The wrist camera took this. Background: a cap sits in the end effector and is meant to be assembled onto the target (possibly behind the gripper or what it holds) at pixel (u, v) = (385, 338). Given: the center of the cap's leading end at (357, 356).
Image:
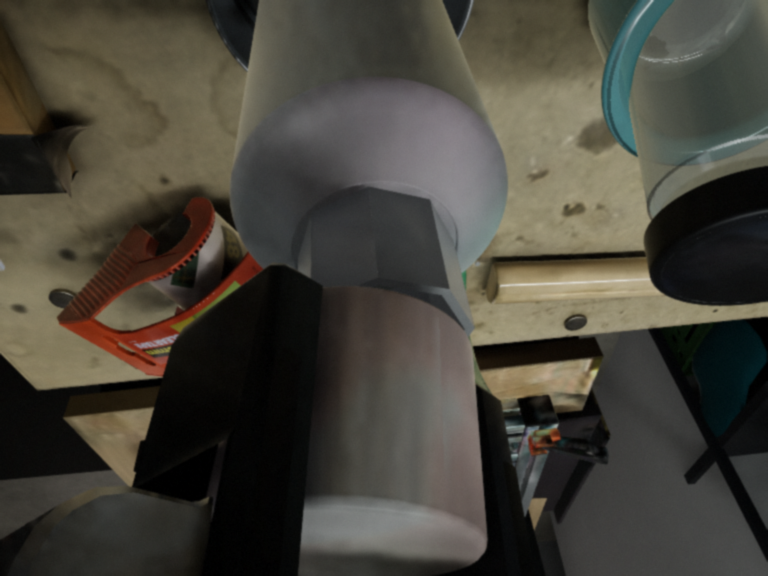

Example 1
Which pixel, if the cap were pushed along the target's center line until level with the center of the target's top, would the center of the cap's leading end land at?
(355, 331)
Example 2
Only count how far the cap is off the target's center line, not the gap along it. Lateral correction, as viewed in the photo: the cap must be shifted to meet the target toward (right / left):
Right
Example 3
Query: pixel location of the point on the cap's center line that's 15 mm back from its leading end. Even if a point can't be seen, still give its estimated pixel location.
(349, 459)
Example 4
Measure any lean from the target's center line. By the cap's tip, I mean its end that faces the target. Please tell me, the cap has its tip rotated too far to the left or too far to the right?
Too far to the right.
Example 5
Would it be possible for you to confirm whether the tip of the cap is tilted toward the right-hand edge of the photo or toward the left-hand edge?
It is tilted toward the right-hand edge.
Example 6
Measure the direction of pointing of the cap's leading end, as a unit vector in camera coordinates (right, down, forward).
[0.04, -0.78, 0.63]
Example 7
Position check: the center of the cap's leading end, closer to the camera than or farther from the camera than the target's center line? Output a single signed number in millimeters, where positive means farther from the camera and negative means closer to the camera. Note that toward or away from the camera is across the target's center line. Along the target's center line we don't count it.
-2.4
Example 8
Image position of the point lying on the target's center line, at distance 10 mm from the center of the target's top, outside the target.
(392, 396)
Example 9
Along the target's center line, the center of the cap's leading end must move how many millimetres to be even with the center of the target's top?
4.4 mm
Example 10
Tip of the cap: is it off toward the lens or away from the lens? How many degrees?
Toward the lens, 2°
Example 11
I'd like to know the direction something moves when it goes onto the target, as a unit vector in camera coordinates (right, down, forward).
[-0.09, -0.74, 0.66]
